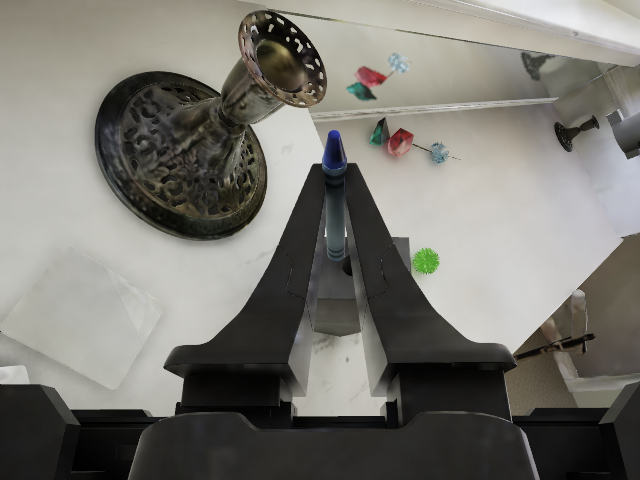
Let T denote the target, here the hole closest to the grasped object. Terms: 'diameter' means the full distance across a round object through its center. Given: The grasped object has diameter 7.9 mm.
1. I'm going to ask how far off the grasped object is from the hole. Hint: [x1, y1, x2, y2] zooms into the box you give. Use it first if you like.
[290, 190, 390, 290]
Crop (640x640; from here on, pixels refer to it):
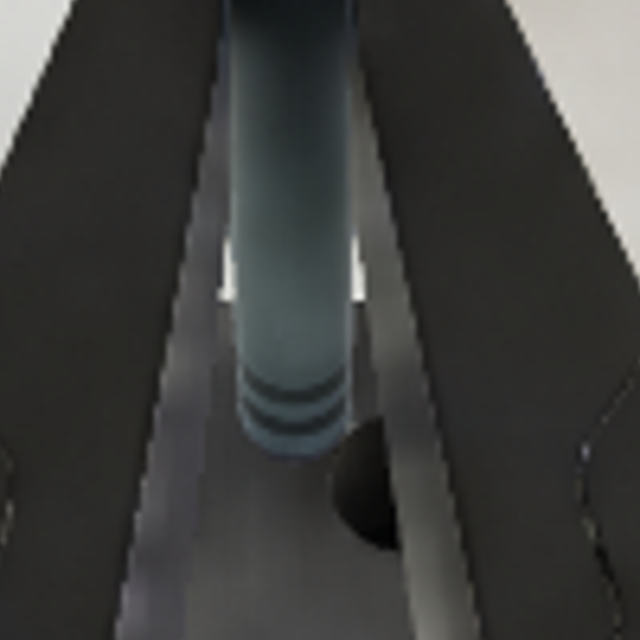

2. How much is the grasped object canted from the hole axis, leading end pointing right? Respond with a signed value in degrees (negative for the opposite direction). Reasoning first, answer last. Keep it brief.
Leading end at (295, 419)
50 mm back along its center line: (288, 42)
If it were straight, that would be at (285, 44)
The difference has a component of 3.8 px right
At about 17.85 px/mm, that's 3.8 / 17.85 = 0.2 mm
Its back end leans asin(0.2 / 50) = 0° that way
Answer: 0

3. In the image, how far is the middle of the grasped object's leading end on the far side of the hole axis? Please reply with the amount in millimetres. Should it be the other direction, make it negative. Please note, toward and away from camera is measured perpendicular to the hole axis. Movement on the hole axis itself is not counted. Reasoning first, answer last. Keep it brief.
Leading end at (295, 419), hole at (405, 481)
Gap along the axis ≈ 5.2 mm
Pushed straight in, it lands at (296, 449)
Its miss has a component of 29.5 px away from the camera
Scale that way ≈ 12.6 px/mm
Offset = 29.5 / 12.6 = 2.3 mm
Answer: 2.3
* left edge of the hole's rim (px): (329, 479)
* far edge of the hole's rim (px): (405, 411)
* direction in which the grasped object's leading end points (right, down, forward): [0.04, 0.45, 0.89]
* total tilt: 0°
